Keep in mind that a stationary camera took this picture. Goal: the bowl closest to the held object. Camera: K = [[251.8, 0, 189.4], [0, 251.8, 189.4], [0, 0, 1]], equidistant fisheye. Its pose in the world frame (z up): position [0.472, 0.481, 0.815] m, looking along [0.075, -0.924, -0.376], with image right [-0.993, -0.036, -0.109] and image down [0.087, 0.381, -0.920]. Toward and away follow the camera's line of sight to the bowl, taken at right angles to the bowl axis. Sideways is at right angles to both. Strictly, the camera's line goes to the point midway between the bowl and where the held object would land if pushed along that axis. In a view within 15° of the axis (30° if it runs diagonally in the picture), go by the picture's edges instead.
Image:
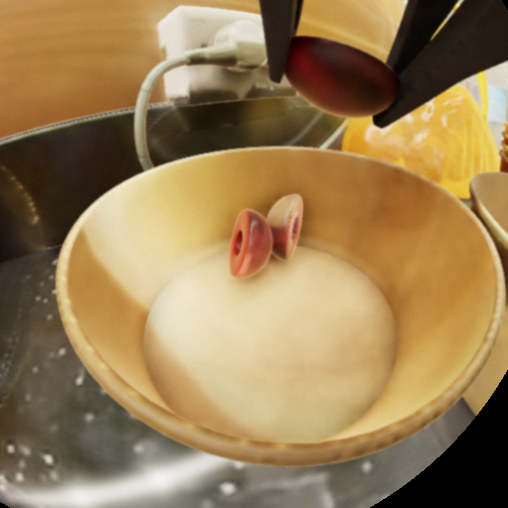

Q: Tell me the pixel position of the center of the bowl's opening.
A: (290, 197)
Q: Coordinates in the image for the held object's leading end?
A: (326, 112)
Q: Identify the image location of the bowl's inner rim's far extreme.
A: (299, 147)
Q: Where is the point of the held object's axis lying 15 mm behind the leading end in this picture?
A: (341, 64)
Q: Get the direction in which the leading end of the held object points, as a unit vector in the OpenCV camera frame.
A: [-0.23, 0.88, 0.42]
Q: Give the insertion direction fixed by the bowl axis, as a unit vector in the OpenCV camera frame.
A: [0.11, 0.92, 0.38]
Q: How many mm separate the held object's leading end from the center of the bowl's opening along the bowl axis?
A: 27 mm
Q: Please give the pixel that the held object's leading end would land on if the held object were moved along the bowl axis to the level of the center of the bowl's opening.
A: (322, 198)
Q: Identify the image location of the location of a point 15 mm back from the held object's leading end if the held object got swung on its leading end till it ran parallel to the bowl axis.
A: (324, 60)
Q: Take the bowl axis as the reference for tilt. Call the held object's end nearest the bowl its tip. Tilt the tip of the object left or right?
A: Right
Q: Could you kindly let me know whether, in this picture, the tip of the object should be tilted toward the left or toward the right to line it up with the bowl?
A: The tip should be tilted toward the right.
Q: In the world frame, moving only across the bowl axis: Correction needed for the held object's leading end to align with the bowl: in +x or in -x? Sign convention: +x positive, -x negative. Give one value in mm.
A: 10
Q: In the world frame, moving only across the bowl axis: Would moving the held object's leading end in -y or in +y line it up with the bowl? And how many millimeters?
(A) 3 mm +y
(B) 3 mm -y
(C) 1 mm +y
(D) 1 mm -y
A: B
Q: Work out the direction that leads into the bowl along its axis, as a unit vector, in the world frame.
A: [0.00, 0.00, -1.00]
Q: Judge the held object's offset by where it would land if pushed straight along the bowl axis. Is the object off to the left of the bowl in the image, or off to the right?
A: It's off to the right.
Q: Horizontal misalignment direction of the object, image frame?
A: right
